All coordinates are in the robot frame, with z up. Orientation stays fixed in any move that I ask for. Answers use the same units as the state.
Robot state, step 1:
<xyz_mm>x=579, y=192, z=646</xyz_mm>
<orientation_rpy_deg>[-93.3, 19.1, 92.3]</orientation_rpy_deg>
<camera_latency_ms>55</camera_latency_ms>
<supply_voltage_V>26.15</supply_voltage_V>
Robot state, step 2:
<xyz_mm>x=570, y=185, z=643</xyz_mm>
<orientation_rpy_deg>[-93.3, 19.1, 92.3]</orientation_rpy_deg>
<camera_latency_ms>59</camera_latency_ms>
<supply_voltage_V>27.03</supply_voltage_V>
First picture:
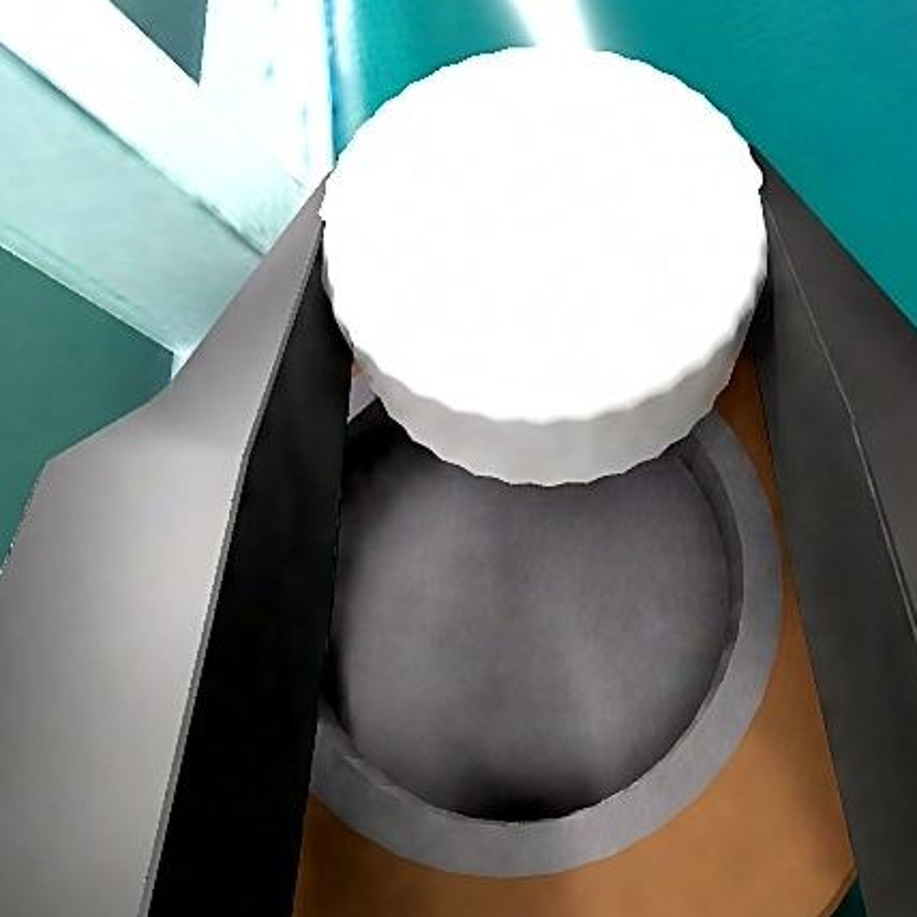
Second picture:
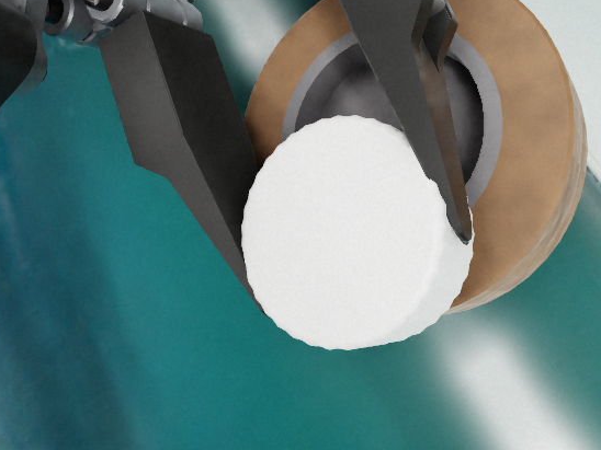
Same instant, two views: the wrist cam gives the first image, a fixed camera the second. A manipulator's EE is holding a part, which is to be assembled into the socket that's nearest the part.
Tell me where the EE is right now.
x=570, y=185, z=643

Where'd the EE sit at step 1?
x=579, y=192, z=646
